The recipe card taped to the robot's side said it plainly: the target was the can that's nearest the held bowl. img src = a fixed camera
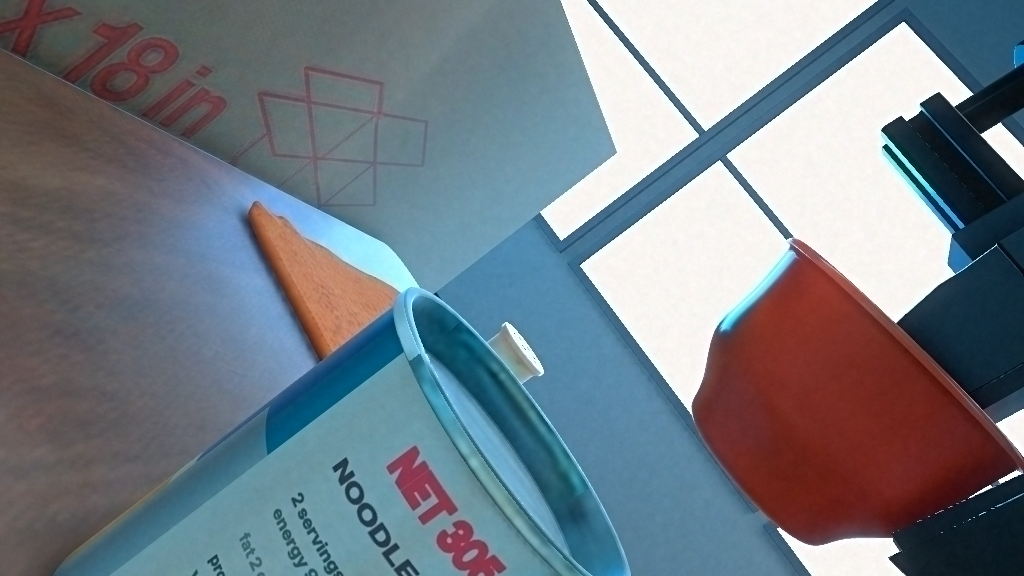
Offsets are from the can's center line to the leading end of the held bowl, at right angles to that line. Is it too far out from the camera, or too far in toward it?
Too far in toward the camera, 1.7 mm.

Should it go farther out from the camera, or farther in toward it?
Farther out from the camera, 1.7 mm.

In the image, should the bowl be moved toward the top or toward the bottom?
Top

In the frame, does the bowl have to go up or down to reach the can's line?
It has to go up in the frame.

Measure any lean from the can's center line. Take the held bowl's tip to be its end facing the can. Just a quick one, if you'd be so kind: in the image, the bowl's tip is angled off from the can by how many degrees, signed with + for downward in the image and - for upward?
+5°

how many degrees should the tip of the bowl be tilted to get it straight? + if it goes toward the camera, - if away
+8°

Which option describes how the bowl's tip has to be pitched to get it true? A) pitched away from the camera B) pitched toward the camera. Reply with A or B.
B

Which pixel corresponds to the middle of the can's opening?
(522, 432)

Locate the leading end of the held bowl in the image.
(746, 477)

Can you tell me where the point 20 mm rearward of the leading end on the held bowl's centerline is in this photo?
(843, 395)

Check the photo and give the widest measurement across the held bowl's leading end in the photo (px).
188

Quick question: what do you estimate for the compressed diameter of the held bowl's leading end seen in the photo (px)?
30

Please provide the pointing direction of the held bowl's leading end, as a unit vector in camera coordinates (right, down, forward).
[-0.70, 0.69, 0.21]

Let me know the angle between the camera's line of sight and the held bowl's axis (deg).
81

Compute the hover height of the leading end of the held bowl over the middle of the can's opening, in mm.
26.5

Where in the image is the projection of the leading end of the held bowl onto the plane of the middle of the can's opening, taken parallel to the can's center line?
(614, 570)

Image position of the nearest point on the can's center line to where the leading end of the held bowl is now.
(645, 342)
